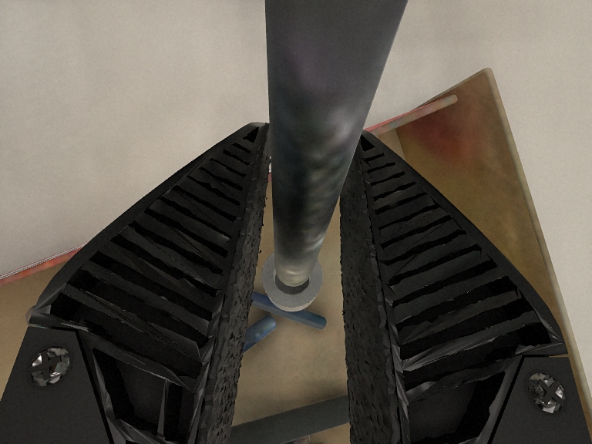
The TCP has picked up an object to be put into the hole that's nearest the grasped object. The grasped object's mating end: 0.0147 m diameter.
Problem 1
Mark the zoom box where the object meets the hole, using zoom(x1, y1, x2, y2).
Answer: zoom(240, 210, 350, 320)
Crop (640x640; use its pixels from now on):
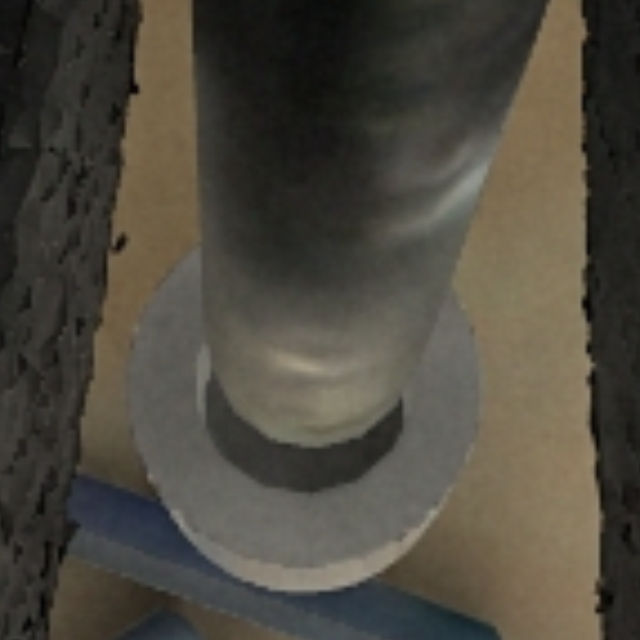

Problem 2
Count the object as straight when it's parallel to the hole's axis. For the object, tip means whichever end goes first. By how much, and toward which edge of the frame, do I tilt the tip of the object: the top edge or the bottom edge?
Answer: 5° toward the top edge

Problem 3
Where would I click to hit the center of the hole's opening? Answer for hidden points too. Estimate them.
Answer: x=304, y=381

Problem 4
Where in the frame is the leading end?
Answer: x=311, y=352

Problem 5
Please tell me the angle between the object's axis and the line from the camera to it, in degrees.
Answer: 16°

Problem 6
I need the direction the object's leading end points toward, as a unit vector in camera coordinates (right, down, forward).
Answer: [-0.05, 0.40, 0.91]

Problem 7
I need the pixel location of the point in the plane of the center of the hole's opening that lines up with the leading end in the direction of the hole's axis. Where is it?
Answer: x=310, y=376

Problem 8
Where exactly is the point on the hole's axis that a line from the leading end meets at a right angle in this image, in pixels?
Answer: x=304, y=357

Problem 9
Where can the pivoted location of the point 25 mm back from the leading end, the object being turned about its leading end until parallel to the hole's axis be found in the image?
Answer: x=313, y=270
